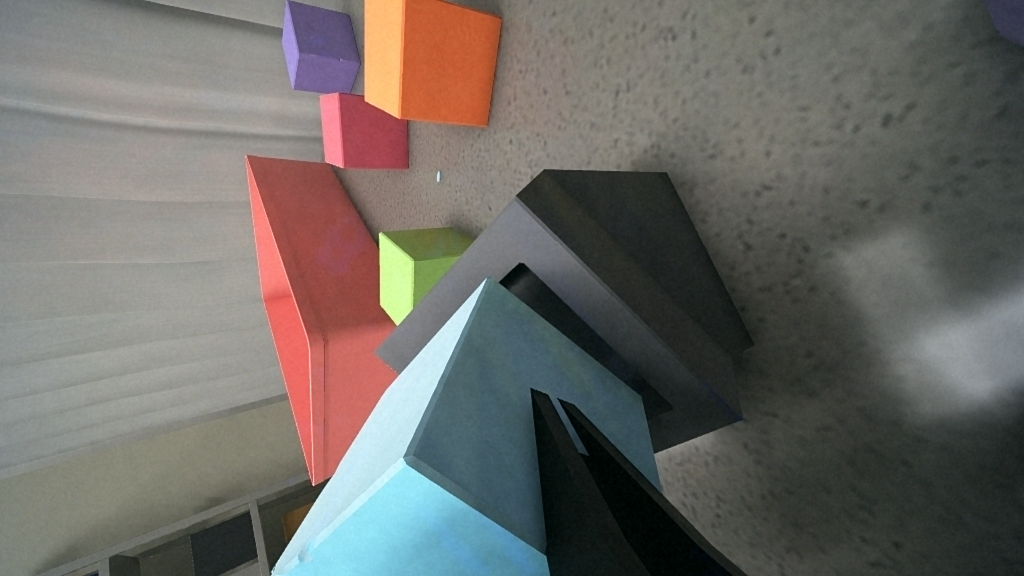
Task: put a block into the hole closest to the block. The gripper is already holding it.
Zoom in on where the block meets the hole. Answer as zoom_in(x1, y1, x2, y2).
zoom_in(310, 116, 770, 576)
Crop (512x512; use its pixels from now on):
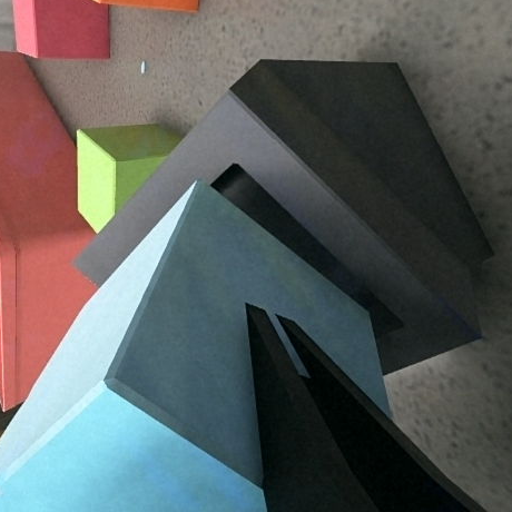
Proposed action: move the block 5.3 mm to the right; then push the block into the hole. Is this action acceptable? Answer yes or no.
No. Tilt the block's rear end 9° to the left and 7° away from the viewer, pivoting on its leading end. Turn it 2° clockwise, as seen from its rear end. Then make that move, and guide it straight in.
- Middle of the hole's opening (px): (246,295)
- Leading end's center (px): (219,308)
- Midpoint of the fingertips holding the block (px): (185,358)
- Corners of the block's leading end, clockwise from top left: (200,175), (370,311), (234,408), (84,305)
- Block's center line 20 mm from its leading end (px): (206,367)
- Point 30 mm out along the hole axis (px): (209,385)
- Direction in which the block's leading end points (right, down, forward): [0.14, -0.44, 0.89]
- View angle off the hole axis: 46°
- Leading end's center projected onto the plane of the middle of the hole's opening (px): (229,288)
